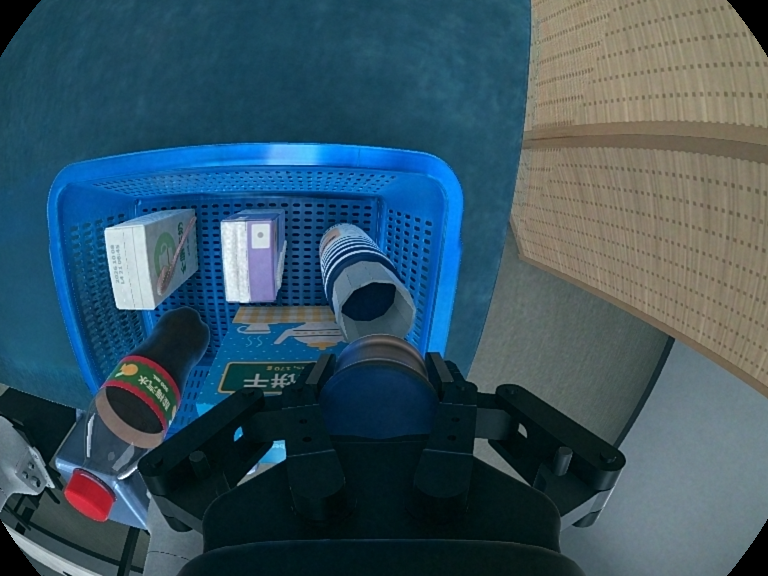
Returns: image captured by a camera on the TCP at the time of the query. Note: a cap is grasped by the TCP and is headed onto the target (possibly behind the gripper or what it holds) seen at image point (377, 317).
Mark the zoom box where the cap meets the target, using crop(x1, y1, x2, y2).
crop(260, 210, 540, 490)
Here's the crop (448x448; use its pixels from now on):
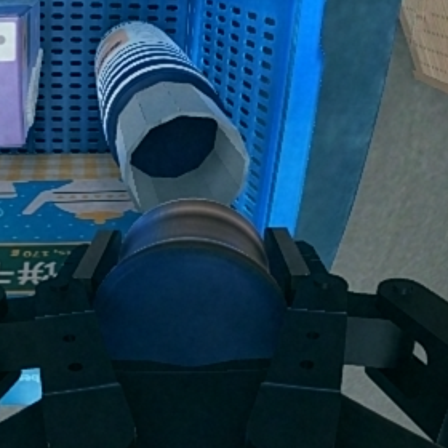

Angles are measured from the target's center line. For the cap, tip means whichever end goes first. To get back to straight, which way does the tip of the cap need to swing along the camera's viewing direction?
Toward the camera

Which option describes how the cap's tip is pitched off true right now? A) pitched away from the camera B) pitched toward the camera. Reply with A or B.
A

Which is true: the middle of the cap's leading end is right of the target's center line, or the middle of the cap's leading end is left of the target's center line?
Left

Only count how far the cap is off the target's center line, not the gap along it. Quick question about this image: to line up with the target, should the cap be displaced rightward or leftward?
It should be displaced rightward.

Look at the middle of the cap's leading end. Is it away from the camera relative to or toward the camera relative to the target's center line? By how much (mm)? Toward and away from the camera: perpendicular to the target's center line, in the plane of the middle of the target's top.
Away, 24.8 mm

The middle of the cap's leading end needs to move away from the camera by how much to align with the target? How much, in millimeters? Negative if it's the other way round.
-24.8

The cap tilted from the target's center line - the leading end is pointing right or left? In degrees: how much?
Right, 10 degrees

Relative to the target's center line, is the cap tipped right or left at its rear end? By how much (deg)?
Left, 10 degrees

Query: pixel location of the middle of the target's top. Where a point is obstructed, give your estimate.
(188, 171)

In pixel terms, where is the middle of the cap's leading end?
(193, 268)

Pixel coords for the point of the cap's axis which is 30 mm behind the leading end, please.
(190, 320)

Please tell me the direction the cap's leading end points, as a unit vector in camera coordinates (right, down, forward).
[0.02, -0.18, 0.98]

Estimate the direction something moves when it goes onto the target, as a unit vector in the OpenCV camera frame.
[-0.22, -0.33, 0.92]

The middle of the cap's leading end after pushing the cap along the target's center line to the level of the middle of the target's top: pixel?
(184, 243)
